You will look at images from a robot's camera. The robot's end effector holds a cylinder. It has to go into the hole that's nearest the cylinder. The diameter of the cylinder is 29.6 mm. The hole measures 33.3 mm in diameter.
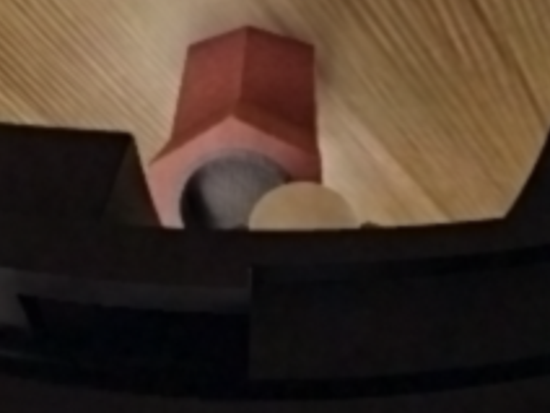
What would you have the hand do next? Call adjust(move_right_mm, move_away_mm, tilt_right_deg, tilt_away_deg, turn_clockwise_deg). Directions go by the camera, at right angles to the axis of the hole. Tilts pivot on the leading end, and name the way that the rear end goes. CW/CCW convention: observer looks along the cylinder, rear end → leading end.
adjust(-18.5, 0.1, -1, -8, 0)
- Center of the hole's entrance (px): (236, 211)
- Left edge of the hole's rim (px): (178, 205)
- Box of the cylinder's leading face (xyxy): [248, 181, 357, 275]
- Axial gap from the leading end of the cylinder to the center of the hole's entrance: 12.5 mm
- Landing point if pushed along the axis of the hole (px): (302, 215)
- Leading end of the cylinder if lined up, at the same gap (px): (233, 225)
